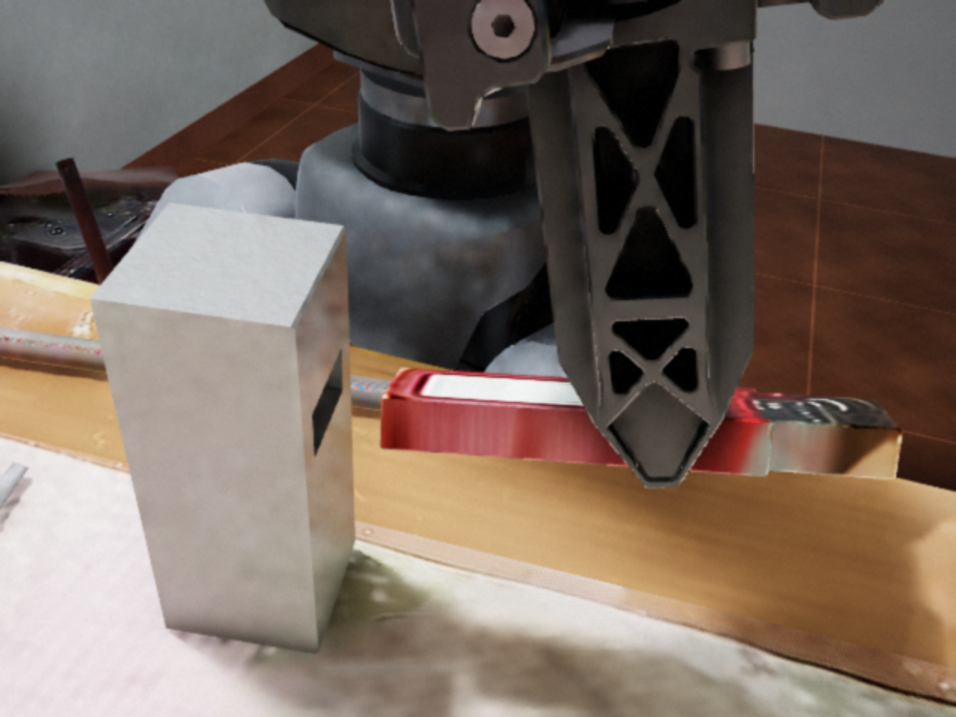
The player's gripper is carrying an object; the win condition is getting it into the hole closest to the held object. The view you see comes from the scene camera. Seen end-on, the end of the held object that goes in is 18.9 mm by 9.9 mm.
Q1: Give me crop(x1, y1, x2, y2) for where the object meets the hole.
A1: crop(260, 130, 690, 560)
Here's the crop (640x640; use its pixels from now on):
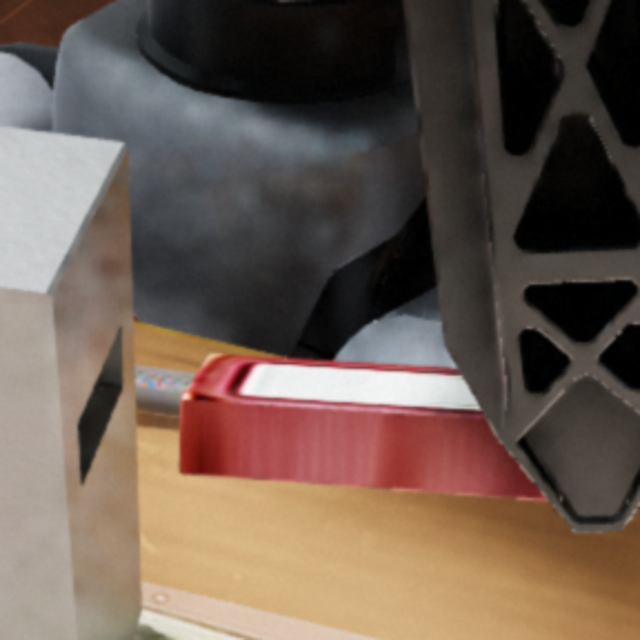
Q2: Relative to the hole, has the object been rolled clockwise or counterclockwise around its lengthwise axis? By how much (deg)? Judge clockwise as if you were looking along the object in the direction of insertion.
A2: Clockwise, 22.6°
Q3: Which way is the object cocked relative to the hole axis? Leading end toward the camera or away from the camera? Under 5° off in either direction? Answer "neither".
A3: neither
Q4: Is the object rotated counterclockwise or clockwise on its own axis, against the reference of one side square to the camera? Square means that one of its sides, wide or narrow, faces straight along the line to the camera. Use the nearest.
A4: Counterclockwise
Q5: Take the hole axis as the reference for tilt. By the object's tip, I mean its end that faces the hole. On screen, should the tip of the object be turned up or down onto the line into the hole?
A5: up
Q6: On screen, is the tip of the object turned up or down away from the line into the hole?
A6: down
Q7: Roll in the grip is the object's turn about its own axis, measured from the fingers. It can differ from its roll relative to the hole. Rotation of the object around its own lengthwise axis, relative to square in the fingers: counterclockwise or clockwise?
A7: Clockwise
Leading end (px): [188, 411]
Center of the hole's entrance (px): [101, 404]
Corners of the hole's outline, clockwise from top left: [121, 323], [123, 386], [81, 488], [77, 424]
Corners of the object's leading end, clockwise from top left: [205, 352], [206, 425], [169, 474], [168, 395]
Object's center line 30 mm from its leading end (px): [431, 427]
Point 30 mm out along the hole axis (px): [341, 439]
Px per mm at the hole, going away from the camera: 1.9
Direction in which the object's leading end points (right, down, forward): [-0.99, -0.06, 0.14]
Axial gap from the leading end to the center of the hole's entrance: 11 mm
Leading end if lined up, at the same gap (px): [187, 417]
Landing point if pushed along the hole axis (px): [103, 398]
